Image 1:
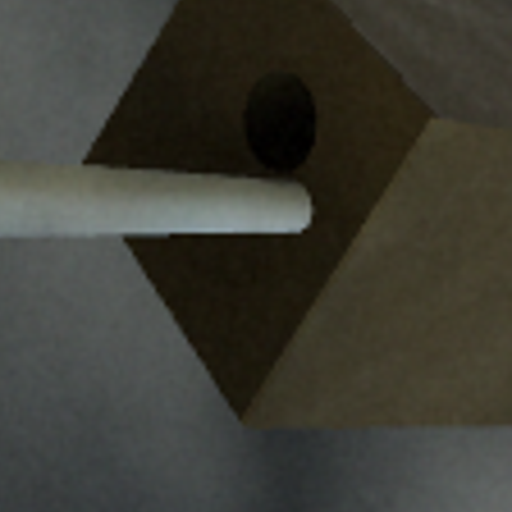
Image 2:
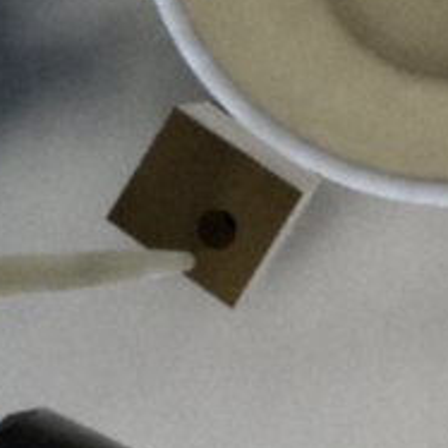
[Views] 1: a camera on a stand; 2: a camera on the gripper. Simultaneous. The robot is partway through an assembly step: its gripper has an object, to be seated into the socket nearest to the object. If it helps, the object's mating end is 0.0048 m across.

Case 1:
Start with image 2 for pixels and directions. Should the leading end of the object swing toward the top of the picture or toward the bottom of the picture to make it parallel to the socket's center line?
Up
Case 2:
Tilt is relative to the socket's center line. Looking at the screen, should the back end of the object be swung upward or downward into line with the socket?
downward
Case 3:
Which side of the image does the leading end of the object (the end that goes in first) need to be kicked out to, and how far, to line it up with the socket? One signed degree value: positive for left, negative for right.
3°
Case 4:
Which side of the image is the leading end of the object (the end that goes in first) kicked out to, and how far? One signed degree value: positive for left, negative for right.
-3°
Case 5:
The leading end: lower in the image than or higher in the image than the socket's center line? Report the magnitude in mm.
Lower, 5.4 mm
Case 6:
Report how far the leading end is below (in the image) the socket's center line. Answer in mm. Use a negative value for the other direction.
5.4
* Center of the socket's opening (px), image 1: (279, 120)
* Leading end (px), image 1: (299, 206)
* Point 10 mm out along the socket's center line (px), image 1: (191, 108)
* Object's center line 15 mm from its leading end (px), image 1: (142, 201)
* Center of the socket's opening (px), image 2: (217, 229)
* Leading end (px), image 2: (186, 260)
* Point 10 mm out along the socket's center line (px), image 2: (209, 234)
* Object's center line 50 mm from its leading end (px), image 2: (115, 267)
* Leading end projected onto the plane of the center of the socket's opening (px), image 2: (189, 258)
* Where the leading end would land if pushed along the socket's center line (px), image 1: (328, 209)
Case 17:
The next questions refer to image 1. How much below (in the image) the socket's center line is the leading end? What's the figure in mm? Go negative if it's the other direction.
5.8
